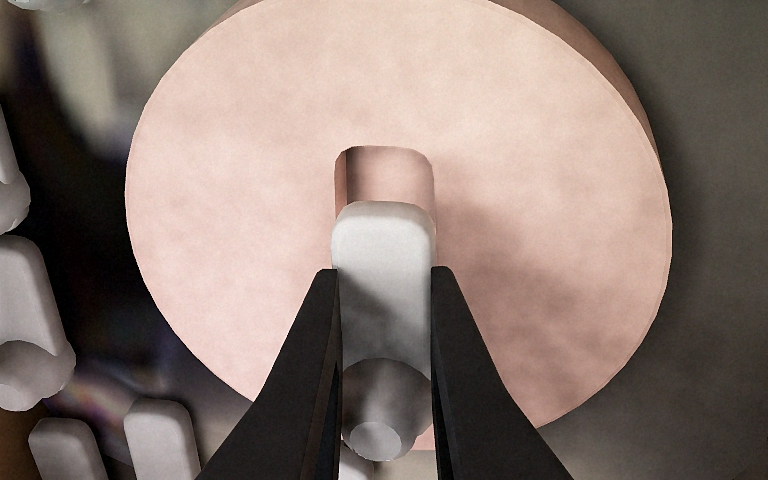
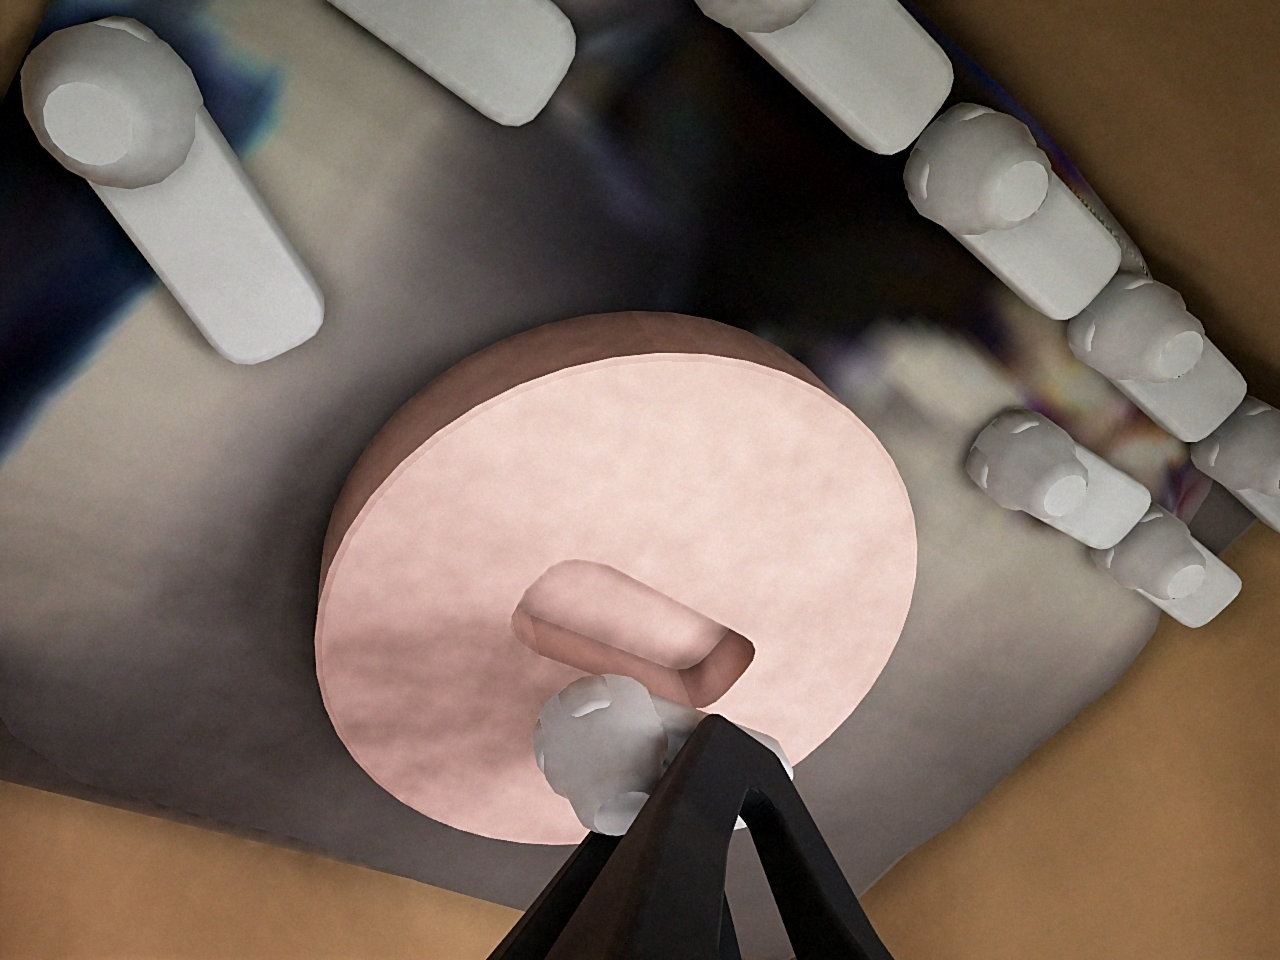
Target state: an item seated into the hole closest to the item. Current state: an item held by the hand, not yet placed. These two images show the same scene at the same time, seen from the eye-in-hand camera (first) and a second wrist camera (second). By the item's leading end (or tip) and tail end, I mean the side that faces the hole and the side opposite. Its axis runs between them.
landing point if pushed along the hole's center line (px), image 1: (405, 251)
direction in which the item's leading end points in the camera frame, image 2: [-0.27, -0.51, 0.81]

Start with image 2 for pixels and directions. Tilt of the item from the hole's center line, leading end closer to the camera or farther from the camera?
closer

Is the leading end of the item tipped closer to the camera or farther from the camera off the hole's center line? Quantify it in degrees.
1.6° closer
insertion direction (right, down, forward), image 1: [0.16, -0.53, 0.83]
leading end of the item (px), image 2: (660, 737)
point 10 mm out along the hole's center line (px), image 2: (652, 676)
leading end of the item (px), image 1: (390, 311)
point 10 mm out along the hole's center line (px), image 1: (378, 284)
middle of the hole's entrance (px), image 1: (386, 255)

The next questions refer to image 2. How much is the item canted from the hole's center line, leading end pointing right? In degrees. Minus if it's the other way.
-1.4

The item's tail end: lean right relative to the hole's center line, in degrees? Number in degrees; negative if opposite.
1.4

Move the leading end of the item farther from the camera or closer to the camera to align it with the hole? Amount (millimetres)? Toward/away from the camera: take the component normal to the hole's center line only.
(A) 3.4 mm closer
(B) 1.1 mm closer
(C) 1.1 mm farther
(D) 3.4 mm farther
A

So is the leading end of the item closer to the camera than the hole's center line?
no
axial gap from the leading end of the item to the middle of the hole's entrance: 20.0 mm
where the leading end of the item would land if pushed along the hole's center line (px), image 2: (631, 656)
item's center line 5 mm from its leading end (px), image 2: (669, 760)
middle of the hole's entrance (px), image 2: (638, 639)

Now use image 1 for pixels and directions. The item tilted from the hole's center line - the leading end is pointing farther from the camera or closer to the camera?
farther

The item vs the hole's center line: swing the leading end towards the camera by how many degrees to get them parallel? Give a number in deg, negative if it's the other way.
2.1
